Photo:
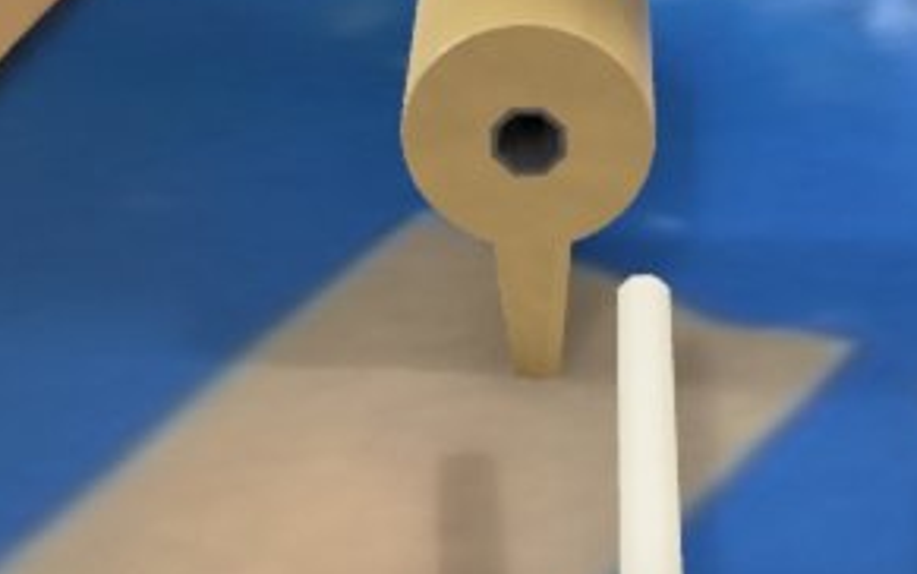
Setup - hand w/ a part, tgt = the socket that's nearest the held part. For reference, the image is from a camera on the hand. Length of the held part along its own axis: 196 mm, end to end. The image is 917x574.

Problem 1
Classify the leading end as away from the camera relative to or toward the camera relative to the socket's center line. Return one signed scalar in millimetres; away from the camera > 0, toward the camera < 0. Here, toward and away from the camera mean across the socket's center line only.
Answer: 8.6
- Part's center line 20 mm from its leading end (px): (646, 407)
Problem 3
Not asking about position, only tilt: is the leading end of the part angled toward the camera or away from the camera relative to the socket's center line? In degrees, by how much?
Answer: Toward, 6 degrees
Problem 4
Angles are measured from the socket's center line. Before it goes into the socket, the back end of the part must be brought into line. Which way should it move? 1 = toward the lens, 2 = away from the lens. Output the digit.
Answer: 1
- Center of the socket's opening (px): (528, 142)
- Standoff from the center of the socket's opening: 18.9 mm
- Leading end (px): (643, 290)
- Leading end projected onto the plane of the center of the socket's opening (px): (640, 203)
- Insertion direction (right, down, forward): [0.00, -0.73, 0.69]
